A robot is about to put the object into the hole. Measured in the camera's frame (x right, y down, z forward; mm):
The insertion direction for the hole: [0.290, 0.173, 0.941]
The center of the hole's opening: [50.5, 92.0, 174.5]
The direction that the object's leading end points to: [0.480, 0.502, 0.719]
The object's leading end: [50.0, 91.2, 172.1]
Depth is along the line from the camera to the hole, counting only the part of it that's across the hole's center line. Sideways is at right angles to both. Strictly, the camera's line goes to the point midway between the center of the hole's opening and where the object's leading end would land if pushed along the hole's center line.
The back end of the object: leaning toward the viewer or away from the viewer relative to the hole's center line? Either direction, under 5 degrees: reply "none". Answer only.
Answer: toward

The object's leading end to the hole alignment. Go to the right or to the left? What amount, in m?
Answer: 0.000 m

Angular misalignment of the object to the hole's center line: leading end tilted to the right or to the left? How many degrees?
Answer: right, 15.4 degrees
